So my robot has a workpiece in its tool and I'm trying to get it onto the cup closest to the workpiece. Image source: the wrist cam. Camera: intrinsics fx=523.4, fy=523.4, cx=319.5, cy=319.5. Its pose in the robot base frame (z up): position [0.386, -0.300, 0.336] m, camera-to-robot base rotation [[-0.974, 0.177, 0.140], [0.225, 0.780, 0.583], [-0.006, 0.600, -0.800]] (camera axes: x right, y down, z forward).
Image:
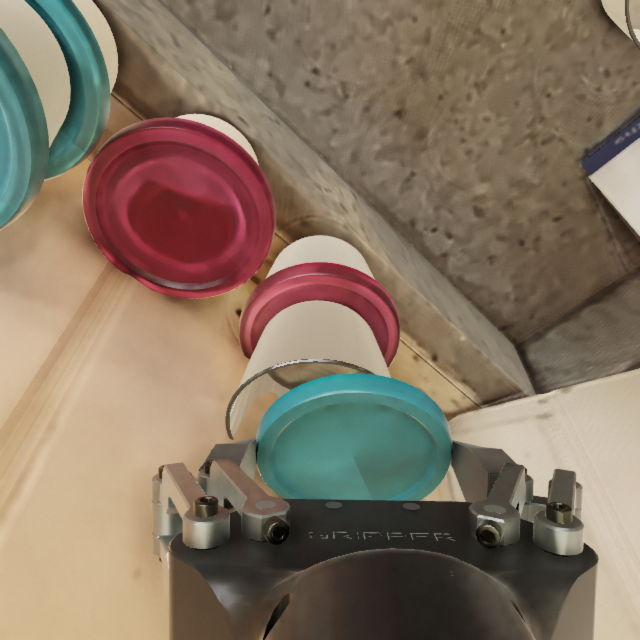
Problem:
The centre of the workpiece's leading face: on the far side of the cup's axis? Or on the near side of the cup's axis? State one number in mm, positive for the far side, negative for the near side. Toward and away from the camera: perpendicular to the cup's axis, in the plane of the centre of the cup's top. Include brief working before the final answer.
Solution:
Leading end at [352, 445], cup at [316, 429]
Gap along the axis ≈ 3.4 mm
Pushed straight on, it lands at [352, 438]
Its miss has a component of 10.2 px to the far side
Scale that way ≈ 1.58 px/mm
Offset = 10.2 / 1.58 = 6.5 mm
Answer: 6.5
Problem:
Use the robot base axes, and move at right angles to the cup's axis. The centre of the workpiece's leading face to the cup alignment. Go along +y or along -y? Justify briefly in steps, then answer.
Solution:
Move right ≈ -15.1 mm, along [-0.98, 0.20, 0.00]
Move to the far side ≈ -6.5 mm, along [0.20, 0.98, 0.00]
y: -15.1 × 0.2 + -6.5 × 0.98 = -9.4 mm
Answer: -y
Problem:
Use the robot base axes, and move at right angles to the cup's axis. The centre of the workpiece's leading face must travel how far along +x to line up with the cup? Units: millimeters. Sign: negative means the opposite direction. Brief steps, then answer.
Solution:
Move right ≈ -15.1 mm, along [-0.98, 0.20, 0.00]
Move to the far side ≈ -6.5 mm, along [0.20, 0.98, 0.00]
x: -15.1 × -0.98 + -6.5 × 0.2 = 13.5 mm
Answer: 13.5
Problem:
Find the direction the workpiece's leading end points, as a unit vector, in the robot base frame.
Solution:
[0.00, 0.01, -1.00]
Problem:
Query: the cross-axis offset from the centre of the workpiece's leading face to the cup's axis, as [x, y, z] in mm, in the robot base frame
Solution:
[13.5, -9.3, 0.0]
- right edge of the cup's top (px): [408, 427]
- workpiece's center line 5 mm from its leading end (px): [353, 454]
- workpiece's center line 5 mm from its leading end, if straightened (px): [353, 454]
